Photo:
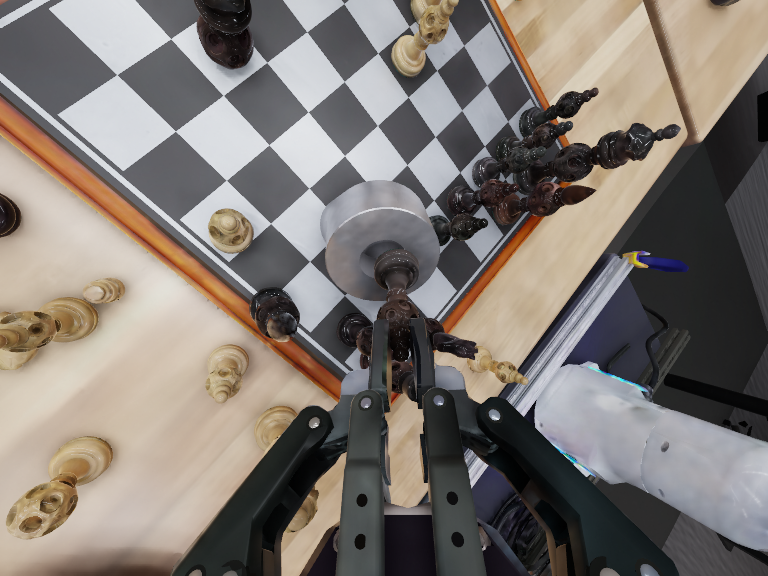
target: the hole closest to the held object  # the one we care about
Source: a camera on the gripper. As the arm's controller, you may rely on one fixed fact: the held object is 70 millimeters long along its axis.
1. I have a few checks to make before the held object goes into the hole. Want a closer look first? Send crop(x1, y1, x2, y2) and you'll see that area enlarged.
crop(310, 210, 510, 410)
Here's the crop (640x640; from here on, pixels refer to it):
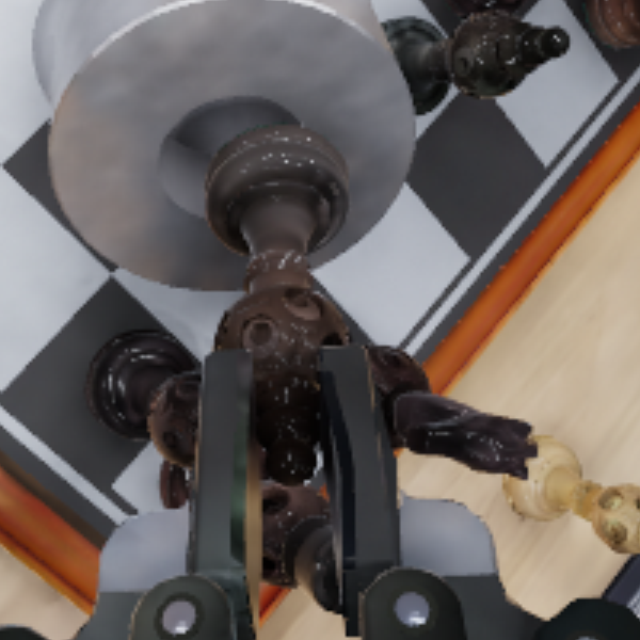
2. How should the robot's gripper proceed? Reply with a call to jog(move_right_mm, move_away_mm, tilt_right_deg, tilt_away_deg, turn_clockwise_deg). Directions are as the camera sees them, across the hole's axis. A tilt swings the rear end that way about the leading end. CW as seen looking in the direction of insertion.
jog(-7.3, -2.7, 6, 0, 0)
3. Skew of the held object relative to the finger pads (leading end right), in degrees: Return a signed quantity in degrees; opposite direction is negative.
0
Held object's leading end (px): [276, 180]
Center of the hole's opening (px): [235, 161]
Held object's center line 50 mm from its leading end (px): [287, 376]
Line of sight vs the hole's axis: 37°
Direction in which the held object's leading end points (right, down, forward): [-0.01, -0.68, 0.73]
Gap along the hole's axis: 5.3 mm
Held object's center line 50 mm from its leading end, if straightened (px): [320, 372]
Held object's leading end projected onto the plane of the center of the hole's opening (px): [273, 164]
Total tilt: 6°
